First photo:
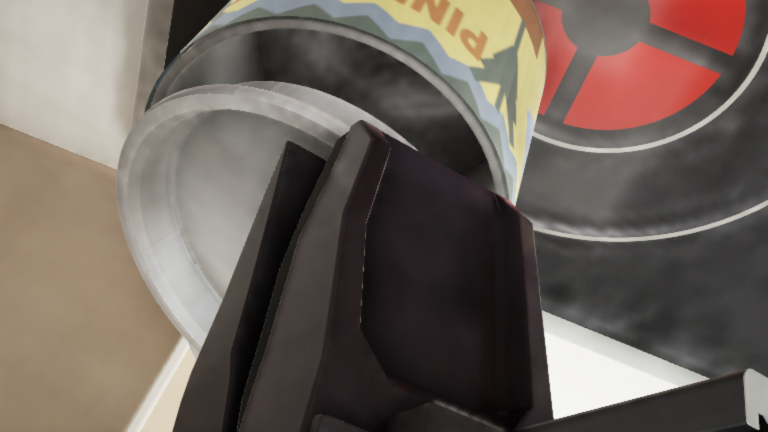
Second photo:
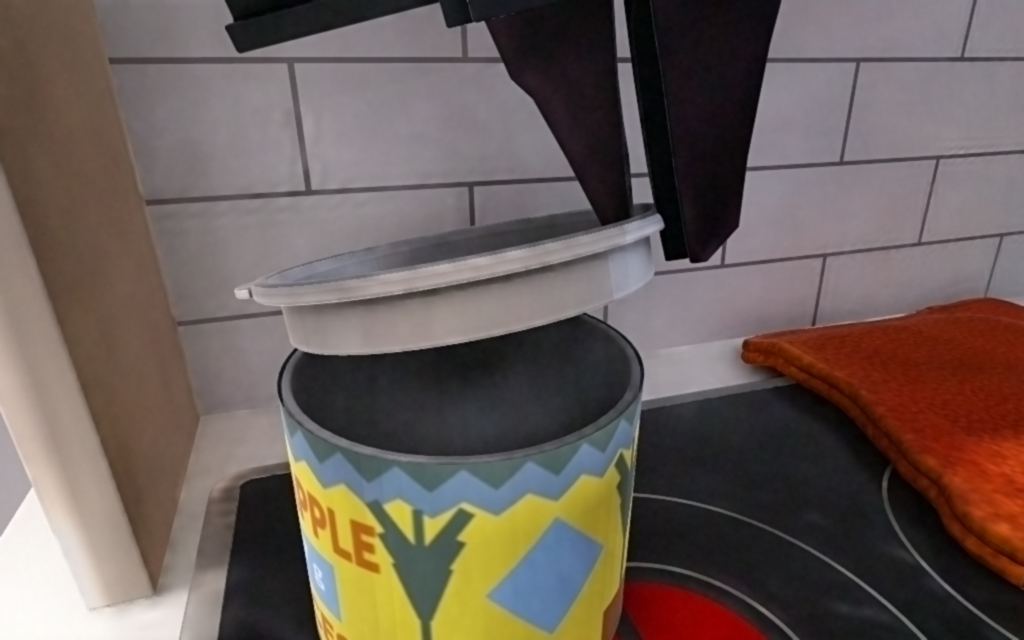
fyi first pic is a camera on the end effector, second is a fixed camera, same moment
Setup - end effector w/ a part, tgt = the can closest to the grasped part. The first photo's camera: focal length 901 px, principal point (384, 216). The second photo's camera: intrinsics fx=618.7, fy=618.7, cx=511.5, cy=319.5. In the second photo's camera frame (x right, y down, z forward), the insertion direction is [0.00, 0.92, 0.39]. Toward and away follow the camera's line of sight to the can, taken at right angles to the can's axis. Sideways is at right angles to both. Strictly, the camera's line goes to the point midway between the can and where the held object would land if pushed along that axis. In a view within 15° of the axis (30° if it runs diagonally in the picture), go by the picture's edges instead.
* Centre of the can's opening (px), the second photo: (464, 357)
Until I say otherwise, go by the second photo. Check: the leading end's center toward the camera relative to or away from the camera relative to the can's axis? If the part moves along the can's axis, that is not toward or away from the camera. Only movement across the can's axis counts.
Toward
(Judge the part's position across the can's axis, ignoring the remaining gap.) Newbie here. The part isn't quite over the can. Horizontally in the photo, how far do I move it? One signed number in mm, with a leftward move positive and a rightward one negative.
+1.9 mm
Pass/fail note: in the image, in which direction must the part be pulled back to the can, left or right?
Left
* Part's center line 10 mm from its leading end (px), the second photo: (462, 239)
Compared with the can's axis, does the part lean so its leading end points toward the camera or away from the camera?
Toward
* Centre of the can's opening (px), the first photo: (318, 196)
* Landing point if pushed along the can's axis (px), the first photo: (348, 203)
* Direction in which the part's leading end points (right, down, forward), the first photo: [0.49, -0.55, 0.67]
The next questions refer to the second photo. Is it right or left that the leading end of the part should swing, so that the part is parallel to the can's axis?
Left
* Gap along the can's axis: 12.8 mm
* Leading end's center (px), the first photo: (324, 251)
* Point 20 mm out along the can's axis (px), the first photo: (276, 272)
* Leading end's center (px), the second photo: (474, 299)
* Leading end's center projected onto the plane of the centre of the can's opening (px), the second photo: (475, 369)
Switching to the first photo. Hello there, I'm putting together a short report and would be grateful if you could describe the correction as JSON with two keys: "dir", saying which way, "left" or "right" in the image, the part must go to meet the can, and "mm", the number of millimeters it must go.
{"dir": "left", "mm": 4.9}
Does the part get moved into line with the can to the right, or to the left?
left
